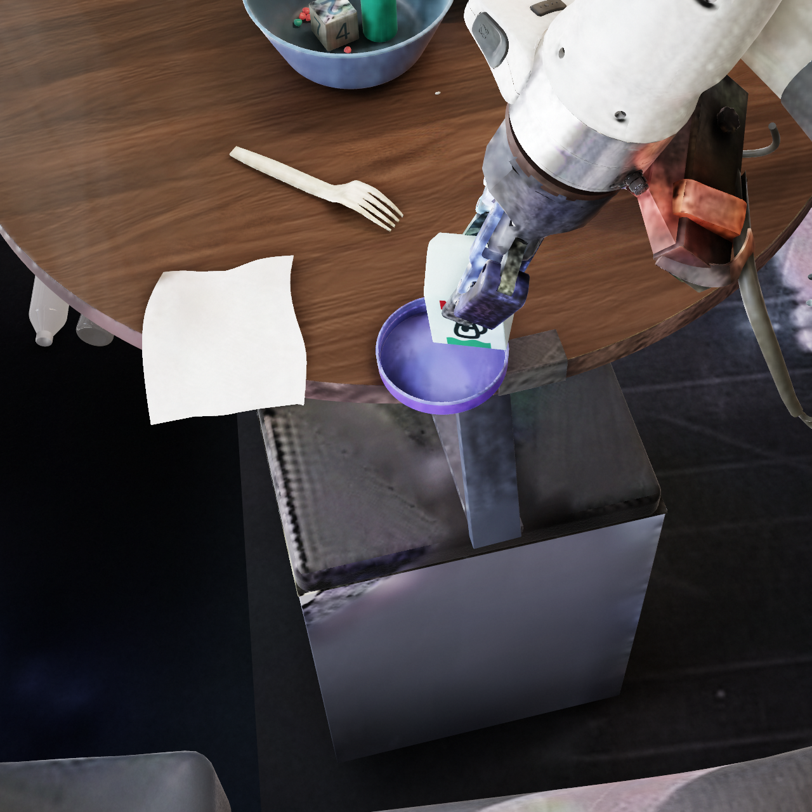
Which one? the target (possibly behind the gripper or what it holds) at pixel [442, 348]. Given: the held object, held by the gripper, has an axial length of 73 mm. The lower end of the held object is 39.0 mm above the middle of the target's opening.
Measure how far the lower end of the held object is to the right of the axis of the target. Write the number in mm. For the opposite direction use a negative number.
23.7

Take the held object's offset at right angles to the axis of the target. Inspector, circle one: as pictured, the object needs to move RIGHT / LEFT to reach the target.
Left

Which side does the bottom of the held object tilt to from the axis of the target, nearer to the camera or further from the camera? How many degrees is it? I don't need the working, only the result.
0°

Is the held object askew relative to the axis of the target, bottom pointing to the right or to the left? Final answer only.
Right

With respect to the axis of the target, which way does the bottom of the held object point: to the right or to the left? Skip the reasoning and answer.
Right

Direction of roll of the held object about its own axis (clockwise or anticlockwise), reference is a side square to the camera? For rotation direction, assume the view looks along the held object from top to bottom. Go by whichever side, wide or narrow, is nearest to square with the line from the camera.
Clockwise

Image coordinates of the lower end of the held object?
[476, 316]

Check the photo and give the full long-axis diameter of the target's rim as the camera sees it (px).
129 px

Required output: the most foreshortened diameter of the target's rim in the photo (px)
104 px

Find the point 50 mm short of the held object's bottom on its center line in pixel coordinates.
[469, 270]

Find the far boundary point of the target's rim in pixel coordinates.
[442, 296]

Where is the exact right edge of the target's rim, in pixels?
[506, 348]

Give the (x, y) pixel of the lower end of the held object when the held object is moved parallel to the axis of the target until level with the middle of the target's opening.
[475, 349]
